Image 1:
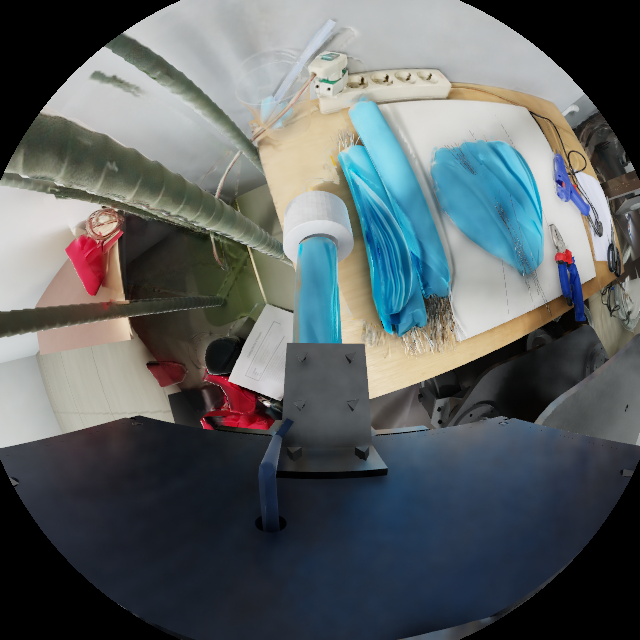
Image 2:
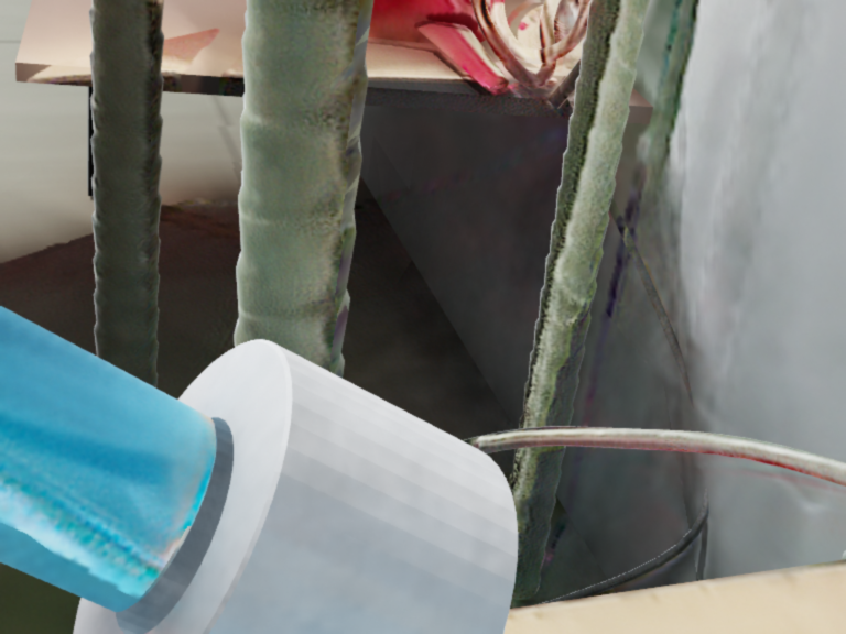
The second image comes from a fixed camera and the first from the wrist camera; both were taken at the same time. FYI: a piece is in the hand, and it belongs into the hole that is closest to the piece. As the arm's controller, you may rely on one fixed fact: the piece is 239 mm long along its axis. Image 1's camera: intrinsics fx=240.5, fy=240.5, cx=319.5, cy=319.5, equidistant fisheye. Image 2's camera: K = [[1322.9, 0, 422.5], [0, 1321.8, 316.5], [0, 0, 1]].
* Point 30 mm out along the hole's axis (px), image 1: [320, 270]
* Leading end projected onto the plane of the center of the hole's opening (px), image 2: [173, 516]
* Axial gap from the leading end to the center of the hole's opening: 0.12 cm
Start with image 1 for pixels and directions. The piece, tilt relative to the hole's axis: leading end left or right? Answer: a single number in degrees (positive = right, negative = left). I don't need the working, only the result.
3
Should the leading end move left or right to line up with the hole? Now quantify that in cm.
Right, 0.16 cm
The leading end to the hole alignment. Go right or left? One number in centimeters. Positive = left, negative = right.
-0.16
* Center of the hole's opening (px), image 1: [318, 246]
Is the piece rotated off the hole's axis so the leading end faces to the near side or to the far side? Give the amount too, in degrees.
Near side, 1 degree
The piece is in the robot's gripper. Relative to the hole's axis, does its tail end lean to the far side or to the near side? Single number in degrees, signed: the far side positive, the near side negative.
1
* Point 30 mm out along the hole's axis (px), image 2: [10, 453]
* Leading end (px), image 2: [167, 513]
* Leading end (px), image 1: [317, 247]
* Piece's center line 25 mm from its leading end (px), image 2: [34, 451]
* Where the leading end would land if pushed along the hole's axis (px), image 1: [317, 246]
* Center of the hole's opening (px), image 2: [172, 523]
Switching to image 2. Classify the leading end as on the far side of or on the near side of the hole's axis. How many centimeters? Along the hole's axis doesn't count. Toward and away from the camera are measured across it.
Far side, 0.11 cm
